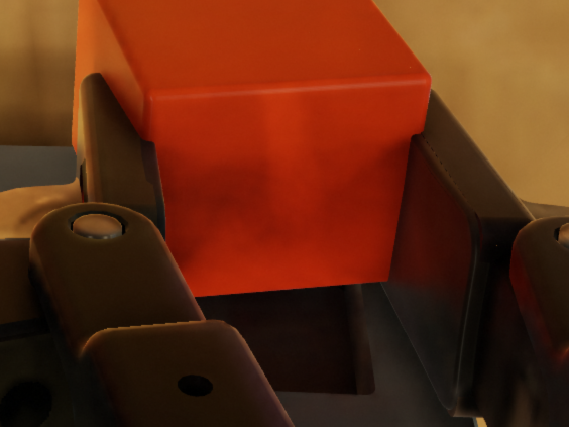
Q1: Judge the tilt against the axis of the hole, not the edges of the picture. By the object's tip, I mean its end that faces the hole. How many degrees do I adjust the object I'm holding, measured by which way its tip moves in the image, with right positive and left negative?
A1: 4.5°
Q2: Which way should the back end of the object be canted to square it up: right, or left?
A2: It should be canted left.
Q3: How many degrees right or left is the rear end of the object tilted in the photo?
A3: 4.5° right.
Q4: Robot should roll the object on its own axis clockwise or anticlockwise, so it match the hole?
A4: clockwise
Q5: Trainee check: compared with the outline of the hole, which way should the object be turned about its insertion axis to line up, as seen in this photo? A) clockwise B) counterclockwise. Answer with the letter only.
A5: A
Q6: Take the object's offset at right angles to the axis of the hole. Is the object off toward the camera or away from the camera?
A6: away from the camera
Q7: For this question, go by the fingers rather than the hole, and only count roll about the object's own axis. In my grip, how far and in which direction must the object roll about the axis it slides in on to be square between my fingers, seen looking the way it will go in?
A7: 9.3° clockwise
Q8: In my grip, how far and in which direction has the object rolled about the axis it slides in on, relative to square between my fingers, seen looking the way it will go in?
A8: 9.3° counterclockwise
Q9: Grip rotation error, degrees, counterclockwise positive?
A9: +9.3°
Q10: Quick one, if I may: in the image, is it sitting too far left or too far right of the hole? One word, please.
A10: right
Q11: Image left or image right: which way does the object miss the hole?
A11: Image right
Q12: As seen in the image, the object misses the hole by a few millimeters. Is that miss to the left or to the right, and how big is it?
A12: To the right, 0.8 mm
